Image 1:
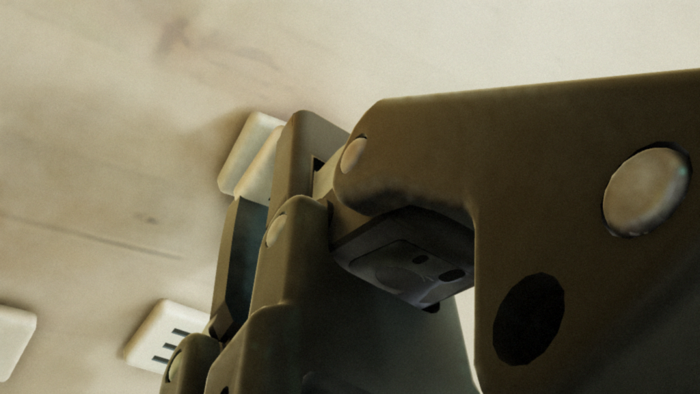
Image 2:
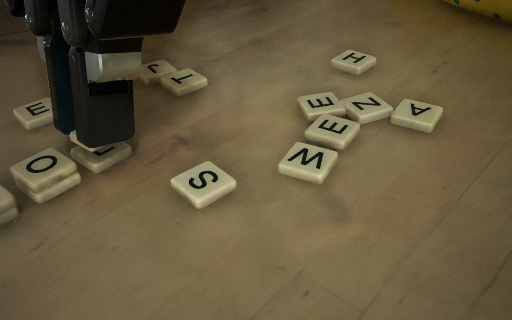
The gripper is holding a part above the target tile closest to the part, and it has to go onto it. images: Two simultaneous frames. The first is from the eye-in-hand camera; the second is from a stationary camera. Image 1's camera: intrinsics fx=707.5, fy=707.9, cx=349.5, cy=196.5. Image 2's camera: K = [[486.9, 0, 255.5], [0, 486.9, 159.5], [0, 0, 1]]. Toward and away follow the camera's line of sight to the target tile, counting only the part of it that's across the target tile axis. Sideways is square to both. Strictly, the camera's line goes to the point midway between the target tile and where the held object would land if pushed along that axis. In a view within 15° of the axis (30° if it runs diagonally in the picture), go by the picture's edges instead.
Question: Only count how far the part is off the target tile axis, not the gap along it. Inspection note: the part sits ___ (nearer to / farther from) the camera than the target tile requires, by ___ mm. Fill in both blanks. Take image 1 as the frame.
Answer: Nearer to, 2.5 mm
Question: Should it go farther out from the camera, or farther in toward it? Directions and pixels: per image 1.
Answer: Farther out from the camera, 2.5 mm.
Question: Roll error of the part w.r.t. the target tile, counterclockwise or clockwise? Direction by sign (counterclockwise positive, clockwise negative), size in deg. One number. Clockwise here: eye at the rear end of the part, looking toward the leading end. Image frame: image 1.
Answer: -3
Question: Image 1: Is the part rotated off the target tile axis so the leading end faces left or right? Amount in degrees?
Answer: right, 4 degrees
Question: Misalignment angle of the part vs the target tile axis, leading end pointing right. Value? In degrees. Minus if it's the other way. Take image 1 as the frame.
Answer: 4
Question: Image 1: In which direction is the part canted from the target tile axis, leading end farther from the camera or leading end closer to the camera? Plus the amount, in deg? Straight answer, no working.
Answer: closer, 6 degrees
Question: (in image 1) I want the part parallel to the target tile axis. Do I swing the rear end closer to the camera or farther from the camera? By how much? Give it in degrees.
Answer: closer, 6 degrees
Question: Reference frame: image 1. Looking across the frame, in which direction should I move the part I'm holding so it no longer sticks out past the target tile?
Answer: To the left.
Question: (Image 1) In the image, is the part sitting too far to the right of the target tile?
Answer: Yes
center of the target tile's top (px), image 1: x=276, y=170
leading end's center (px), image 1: x=294, y=173
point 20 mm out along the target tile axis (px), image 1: x=297, y=223
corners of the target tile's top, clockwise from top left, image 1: x=255, y=117, x=335, y=147, x=295, y=217, x=216, y=193
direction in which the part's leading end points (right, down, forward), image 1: [-0.24, -0.64, 0.73]
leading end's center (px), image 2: x=101, y=136
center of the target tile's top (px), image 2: x=100, y=147
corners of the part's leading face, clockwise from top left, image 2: x=69, y=140, x=109, y=120, x=133, y=131, x=92, y=153
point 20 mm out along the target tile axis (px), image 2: x=89, y=105
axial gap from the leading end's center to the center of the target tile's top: 7.5 mm
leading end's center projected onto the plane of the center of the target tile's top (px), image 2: x=105, y=151
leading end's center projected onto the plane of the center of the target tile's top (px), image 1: x=286, y=155
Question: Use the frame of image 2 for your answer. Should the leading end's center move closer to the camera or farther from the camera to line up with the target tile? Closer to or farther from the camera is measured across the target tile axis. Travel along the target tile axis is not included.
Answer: farther
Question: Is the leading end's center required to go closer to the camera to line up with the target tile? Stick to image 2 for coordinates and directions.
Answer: no
